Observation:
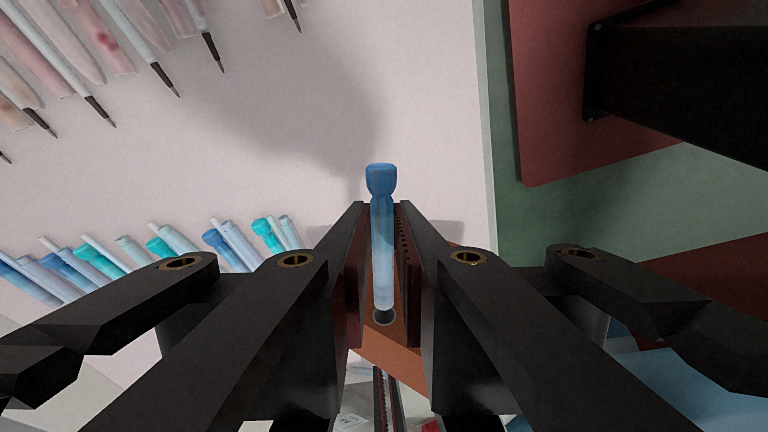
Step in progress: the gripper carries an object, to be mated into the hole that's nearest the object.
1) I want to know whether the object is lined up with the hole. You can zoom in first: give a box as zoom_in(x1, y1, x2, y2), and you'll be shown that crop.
zoom_in(280, 210, 430, 360)
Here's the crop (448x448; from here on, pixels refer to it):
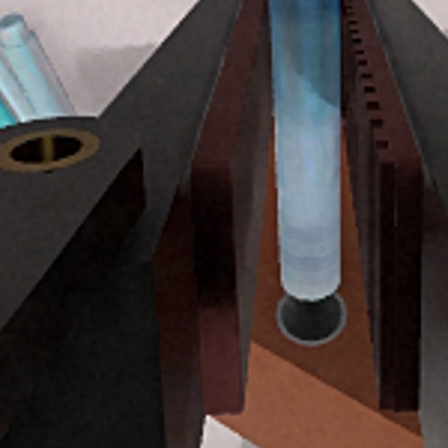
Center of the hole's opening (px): [311, 313]
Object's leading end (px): [310, 278]
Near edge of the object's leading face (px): [311, 300]
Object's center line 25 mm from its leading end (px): [307, 162]
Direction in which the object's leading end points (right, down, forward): [0.02, 0.91, 0.40]
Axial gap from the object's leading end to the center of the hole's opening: 14.0 mm
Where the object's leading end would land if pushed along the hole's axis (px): [311, 325]
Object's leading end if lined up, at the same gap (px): [310, 267]

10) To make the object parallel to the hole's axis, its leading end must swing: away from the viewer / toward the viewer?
Away

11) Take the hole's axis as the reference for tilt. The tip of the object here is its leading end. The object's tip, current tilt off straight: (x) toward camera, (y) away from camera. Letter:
x

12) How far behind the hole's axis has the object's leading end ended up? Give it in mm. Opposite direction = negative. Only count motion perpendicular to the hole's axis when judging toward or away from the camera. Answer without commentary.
-2.6

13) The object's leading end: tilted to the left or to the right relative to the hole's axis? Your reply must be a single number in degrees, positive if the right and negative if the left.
0
